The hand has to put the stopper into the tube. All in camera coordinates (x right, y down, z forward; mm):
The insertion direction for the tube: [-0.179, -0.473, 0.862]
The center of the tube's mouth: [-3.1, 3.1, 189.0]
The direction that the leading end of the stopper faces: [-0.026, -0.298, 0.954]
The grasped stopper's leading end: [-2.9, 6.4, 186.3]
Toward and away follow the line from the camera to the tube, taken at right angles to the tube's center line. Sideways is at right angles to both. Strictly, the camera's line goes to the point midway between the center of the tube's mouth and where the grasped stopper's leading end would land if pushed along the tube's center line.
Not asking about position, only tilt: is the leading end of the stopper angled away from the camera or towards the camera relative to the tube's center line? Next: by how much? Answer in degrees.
Away, 13°
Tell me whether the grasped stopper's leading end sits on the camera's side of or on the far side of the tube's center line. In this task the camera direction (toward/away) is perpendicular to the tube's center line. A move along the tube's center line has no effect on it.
Far side
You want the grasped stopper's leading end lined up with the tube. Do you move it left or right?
Right
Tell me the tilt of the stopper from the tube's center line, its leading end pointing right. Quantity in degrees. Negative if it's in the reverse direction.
+5
